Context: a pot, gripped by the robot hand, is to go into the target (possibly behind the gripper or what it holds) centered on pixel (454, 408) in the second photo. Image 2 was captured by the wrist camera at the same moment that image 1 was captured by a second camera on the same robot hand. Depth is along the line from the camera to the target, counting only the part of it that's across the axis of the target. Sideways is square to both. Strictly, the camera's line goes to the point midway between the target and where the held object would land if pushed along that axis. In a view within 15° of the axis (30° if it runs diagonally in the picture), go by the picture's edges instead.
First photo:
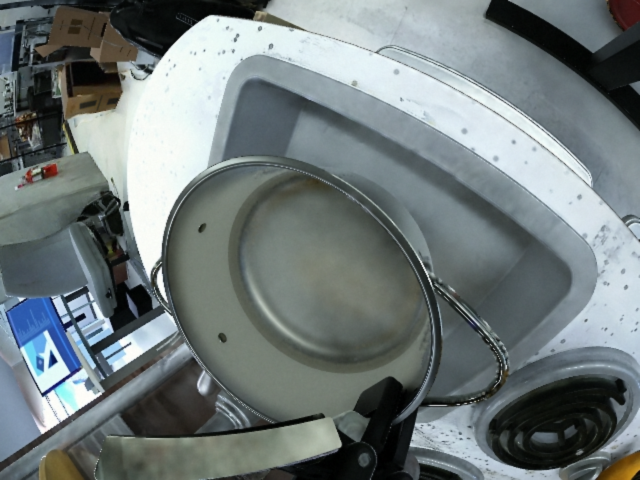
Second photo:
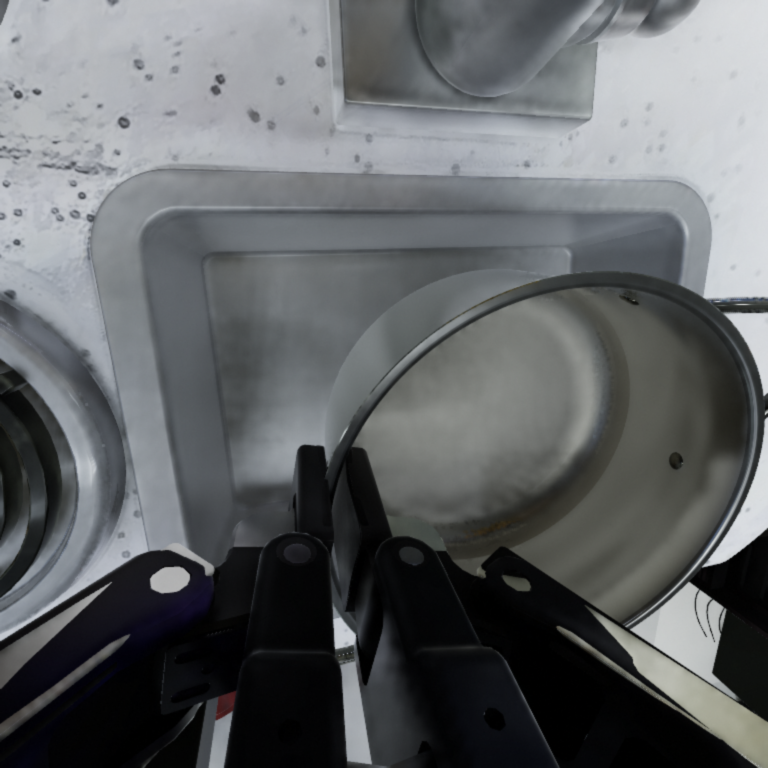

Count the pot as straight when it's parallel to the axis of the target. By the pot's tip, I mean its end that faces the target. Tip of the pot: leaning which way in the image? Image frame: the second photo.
Right

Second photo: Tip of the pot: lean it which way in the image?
Left

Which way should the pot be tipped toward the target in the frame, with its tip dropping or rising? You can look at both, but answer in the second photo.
dropping

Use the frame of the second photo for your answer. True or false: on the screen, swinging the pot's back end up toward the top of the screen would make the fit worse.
False

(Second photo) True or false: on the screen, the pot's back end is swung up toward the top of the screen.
False

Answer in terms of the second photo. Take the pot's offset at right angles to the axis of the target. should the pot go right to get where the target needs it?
no

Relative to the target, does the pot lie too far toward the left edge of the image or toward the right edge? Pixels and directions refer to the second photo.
It lies too far toward the right edge.

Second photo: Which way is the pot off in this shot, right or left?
It's off to the right.
